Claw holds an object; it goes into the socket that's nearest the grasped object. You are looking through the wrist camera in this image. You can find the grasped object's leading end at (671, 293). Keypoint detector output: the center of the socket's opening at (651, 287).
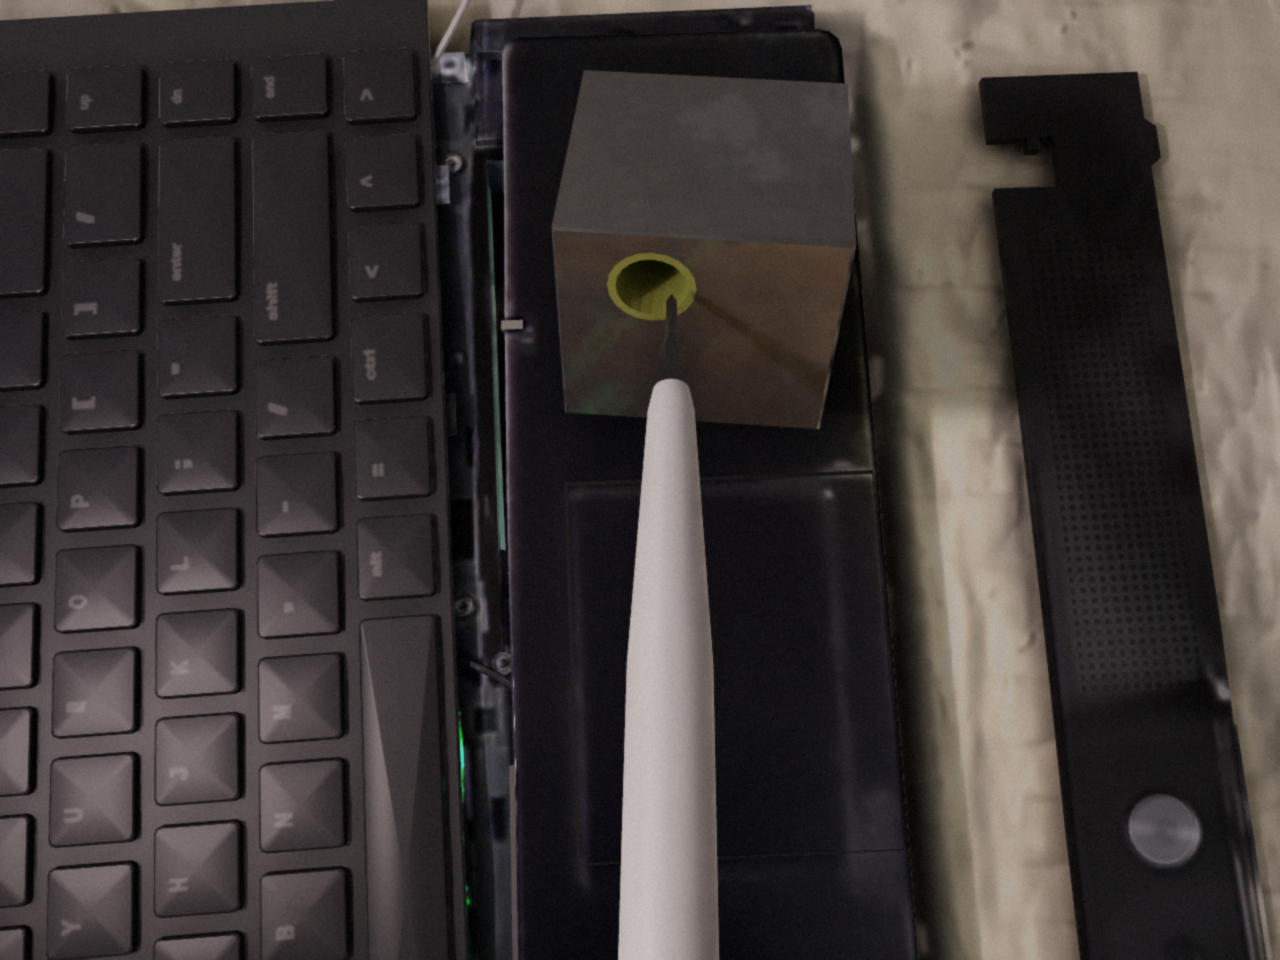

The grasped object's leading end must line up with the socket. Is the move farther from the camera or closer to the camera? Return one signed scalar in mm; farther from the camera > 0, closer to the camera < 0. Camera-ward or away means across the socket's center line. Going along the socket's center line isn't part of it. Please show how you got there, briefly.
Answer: Leading end at (671, 293), socket at (651, 287)
Gap along the axis ≈ 2.8 mm
Pushed straight in, it lands at (672, 281)
Its miss has a component of 8.9 px closer to the camera
Scale that way ≈ 4.88 px/mm
Offset = 8.9 / 4.88 = 1.8 mm
Answer: +1.8
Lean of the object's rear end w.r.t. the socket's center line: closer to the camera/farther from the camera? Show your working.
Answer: Leading end at (671, 293)
50 mm back along its center line: (670, 577)
If it were straight, that would be at (645, 566)
The difference has a component of 9.5 px farther from the camera
At about 4.4 px/mm, that's 9.5 / 4.4 = 2.2 mm
Its rear end leans asin(2.2 / 50) = 3° that way, so its leading end points closer to the camera
Answer: Farther
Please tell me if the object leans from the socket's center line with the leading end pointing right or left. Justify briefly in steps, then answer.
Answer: Leading end at (671, 293)
50 mm back along its center line: (670, 577)
If it were straight, that would be at (645, 566)
The difference has a component of 26.4 px right
At about 7.96 px/mm, that's 26.4 / 7.96 = 3.3 mm
Its rear end leans asin(3.3 / 50) = 4° that way, so its leading end points left
Answer: Left
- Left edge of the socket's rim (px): (615, 283)
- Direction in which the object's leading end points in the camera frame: [0.02, -0.81, 0.58]
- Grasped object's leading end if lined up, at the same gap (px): (650, 300)
